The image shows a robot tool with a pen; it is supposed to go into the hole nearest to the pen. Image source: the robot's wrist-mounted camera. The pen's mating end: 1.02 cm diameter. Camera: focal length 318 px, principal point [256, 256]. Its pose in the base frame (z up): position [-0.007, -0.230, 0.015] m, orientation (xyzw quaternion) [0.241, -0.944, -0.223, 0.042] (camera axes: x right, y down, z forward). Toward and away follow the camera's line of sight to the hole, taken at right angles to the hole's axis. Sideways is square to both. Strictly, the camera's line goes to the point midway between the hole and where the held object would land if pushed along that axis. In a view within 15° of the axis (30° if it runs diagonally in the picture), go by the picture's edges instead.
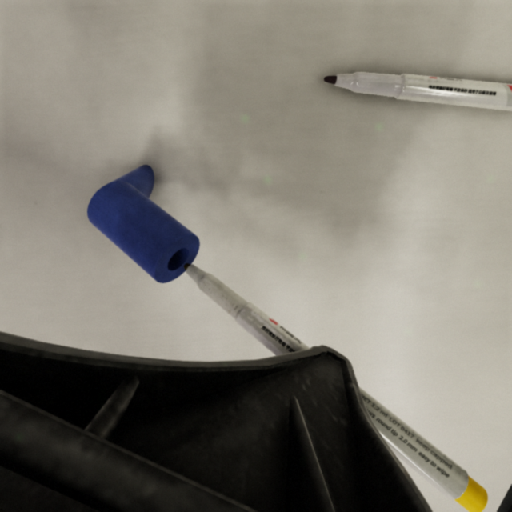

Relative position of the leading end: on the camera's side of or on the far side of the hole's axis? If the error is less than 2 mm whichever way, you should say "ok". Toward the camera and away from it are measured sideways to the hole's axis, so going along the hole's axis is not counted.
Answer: far side
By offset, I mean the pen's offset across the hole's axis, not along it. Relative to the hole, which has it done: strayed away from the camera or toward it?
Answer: away
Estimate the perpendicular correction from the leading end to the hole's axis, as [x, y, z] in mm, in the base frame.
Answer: [2.4, -3.1, 4.0]
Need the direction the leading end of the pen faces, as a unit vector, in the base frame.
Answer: [0.90, 0.00, -0.43]
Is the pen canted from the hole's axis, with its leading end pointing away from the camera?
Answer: no
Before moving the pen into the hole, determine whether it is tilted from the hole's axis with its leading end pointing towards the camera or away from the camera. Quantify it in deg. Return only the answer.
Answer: 5 degrees towards
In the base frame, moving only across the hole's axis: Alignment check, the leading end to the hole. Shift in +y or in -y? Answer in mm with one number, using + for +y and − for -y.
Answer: -3
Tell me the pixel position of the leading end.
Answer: [185, 264]
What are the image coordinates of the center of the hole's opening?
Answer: [178, 259]
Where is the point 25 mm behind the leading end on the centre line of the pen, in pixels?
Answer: [230, 301]
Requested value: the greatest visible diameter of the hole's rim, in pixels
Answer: 28
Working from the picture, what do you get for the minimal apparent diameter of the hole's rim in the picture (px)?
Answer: 13
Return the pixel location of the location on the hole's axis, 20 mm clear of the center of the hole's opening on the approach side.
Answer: [214, 289]
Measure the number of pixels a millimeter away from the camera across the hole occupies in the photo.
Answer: 1.2
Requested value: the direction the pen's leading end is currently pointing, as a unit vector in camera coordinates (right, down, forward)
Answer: [-0.78, -0.58, 0.22]
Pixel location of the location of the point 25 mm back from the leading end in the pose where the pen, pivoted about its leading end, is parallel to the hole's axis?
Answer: [228, 301]
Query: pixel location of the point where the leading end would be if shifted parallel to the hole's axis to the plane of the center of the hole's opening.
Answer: [183, 263]
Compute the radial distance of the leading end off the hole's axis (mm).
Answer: 6
